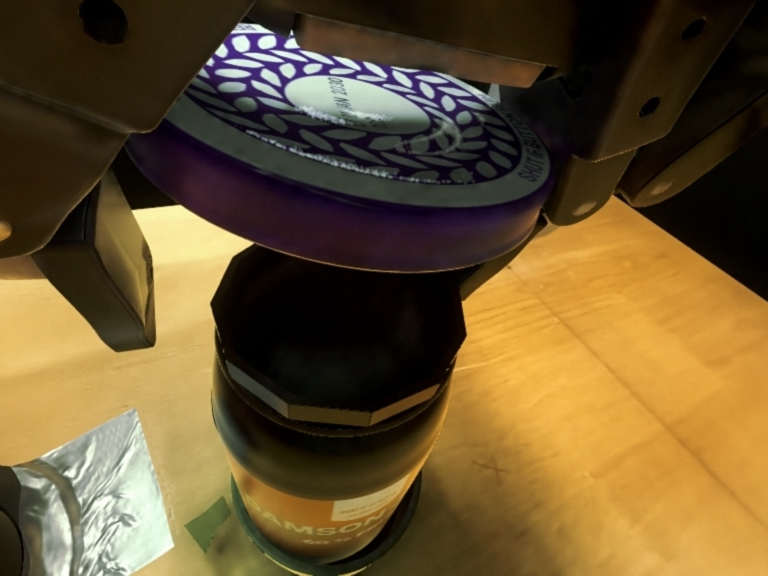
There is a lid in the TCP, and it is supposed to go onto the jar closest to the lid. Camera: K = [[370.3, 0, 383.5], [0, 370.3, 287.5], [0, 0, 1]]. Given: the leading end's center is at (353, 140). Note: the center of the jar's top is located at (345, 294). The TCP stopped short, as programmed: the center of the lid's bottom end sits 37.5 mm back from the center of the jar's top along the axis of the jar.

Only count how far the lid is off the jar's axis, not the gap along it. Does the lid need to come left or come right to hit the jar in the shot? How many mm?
Right, 2 mm

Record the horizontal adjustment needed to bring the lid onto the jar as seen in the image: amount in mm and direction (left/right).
2 mm right

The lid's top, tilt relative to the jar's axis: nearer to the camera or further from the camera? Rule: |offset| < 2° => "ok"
ok

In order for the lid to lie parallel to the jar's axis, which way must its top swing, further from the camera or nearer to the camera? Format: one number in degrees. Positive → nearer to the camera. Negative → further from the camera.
1

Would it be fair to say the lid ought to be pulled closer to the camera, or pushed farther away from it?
pulled

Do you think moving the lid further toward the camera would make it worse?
No

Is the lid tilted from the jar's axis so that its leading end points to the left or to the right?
Left

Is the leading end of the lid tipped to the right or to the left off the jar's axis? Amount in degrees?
5° left

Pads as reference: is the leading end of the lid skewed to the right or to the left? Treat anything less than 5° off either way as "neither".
neither

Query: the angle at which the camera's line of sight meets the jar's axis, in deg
43

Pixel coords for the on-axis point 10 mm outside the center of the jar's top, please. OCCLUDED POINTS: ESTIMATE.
(349, 264)

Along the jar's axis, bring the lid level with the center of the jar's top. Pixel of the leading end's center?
(337, 289)

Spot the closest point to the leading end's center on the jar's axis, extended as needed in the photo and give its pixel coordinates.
(363, 146)
